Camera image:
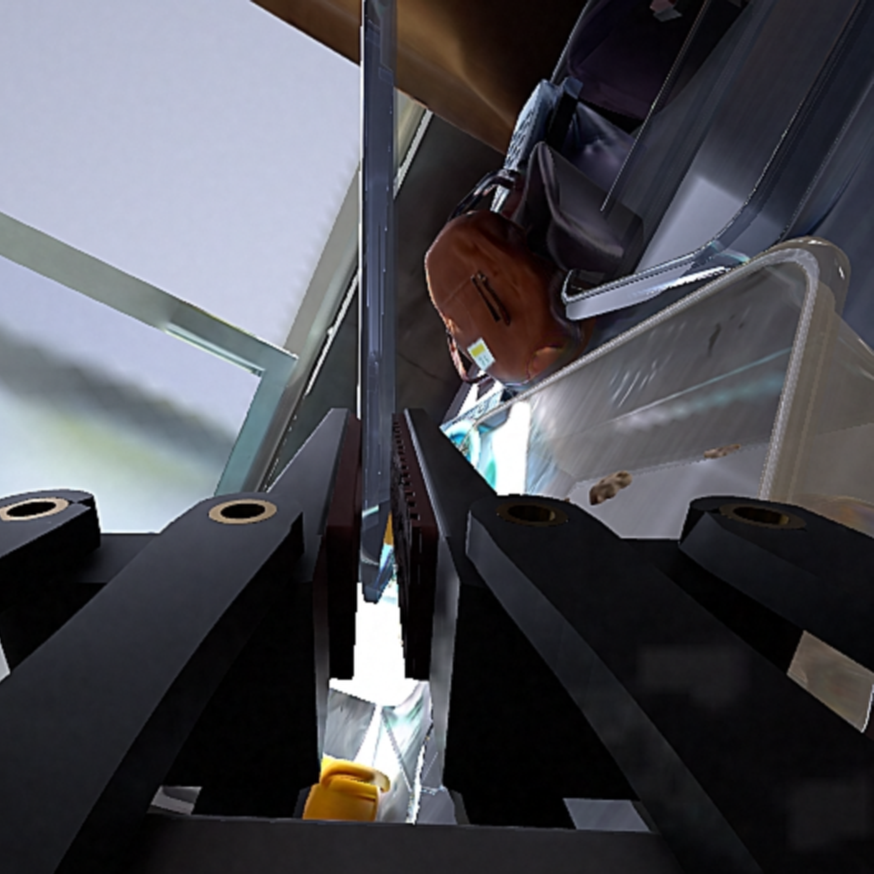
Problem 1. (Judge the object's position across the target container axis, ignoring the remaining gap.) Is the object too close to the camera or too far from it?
Too close
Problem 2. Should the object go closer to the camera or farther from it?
Farther
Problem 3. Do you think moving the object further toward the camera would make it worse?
Yes
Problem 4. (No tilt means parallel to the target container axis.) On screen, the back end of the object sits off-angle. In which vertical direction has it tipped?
Down
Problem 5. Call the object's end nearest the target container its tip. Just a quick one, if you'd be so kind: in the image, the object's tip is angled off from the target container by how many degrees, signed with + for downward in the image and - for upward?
-24.7°
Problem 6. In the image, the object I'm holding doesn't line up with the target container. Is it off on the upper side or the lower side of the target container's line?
upper
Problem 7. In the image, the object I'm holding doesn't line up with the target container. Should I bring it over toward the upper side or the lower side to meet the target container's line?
lower
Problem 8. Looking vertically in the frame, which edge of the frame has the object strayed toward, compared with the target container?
The top edge
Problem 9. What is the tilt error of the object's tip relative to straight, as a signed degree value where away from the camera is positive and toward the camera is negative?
-8.9°
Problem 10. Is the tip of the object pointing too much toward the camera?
Yes
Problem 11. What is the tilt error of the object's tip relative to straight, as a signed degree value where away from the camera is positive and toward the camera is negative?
-8.9°
